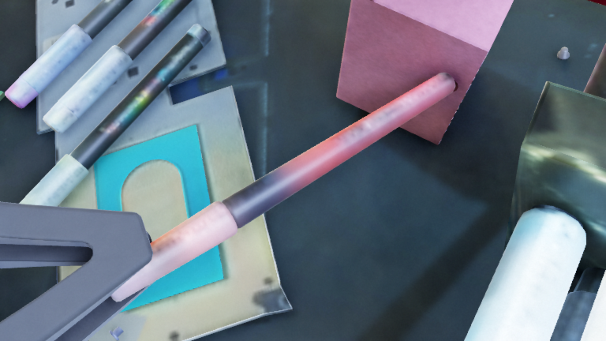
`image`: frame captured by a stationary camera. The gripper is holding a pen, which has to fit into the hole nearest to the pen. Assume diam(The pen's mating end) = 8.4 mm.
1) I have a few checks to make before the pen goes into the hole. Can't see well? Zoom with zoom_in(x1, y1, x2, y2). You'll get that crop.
zoom_in(380, 40, 520, 180)
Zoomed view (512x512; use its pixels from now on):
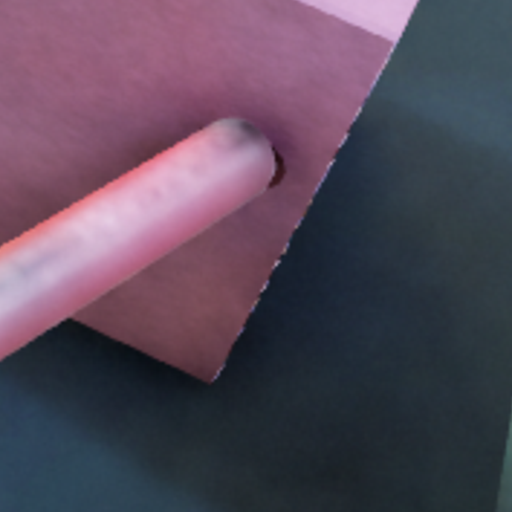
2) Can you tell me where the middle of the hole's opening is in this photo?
(238, 157)
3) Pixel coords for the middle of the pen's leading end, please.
(254, 147)
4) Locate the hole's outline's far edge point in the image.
(225, 182)
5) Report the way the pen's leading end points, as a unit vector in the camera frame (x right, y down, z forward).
[0.81, -0.50, 0.30]
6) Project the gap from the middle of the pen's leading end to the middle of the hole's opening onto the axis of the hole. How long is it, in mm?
2 mm
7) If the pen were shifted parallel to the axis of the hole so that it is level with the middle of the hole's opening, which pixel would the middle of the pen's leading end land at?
(260, 135)
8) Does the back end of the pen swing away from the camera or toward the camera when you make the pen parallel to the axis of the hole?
Away
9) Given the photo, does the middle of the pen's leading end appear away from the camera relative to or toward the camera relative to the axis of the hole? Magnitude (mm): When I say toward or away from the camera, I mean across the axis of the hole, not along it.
Toward, 5 mm
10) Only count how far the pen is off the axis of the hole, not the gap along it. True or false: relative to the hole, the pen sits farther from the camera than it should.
False
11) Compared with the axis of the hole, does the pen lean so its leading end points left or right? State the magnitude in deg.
Right, 27°
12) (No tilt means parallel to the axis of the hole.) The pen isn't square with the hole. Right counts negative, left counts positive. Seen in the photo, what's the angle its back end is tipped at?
27°
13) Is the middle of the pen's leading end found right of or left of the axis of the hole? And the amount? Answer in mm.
Right, 1 mm
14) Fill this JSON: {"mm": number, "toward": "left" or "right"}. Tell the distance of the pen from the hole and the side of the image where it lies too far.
{"mm": 1, "toward": "right"}
